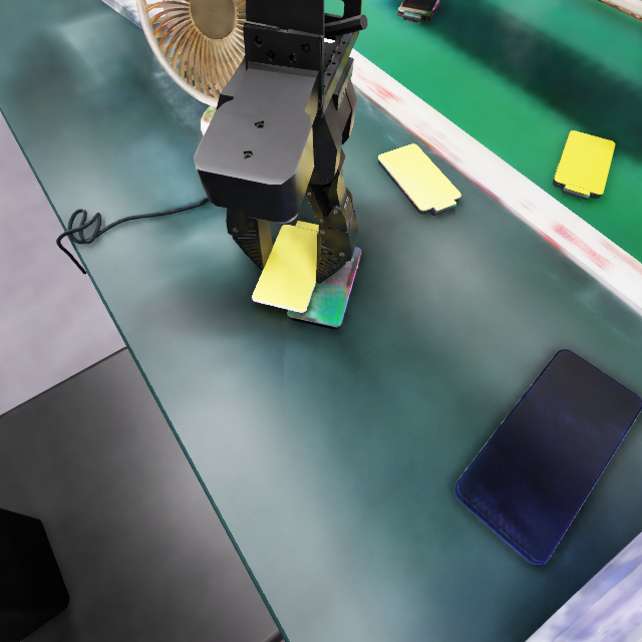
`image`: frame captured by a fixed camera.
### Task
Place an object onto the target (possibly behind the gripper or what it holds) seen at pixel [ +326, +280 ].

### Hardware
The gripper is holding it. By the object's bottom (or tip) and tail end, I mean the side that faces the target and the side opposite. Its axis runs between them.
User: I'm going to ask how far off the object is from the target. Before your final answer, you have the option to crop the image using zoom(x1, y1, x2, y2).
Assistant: zoom(180, 180, 400, 400)
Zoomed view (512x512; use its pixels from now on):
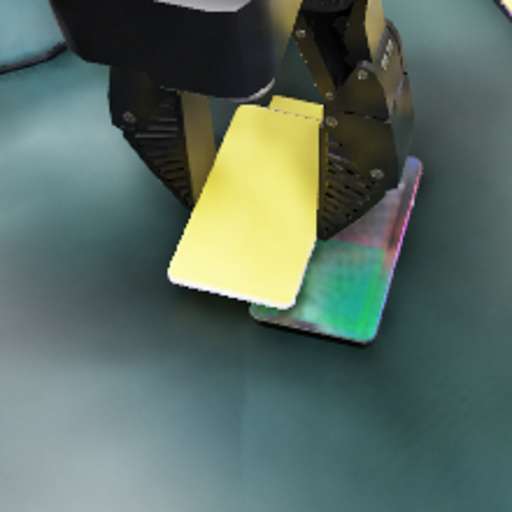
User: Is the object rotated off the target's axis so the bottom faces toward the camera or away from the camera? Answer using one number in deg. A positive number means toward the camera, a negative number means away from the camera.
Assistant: 0
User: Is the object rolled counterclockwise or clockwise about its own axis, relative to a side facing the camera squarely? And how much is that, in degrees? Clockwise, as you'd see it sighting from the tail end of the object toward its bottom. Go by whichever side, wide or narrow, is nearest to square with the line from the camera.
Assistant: Clockwise, 19°
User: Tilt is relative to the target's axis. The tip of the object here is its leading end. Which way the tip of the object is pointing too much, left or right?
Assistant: It points too much to the left.
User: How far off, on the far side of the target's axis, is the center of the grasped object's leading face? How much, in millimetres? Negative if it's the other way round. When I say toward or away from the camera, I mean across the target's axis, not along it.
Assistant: 13
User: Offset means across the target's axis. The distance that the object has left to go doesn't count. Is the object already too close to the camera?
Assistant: No
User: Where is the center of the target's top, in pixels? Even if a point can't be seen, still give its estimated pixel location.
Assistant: [340, 233]
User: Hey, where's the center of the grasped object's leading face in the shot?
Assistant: [264, 201]
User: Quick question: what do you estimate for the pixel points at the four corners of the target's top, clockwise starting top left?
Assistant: [310, 134], [425, 157], [373, 345], [245, 316]
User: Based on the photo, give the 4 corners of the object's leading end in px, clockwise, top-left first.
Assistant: [239, 104], [354, 129], [291, 311], [164, 281]
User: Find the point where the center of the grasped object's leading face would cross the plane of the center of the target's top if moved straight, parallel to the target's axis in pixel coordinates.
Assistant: [264, 210]
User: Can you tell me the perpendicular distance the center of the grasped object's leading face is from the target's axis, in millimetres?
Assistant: 33 mm
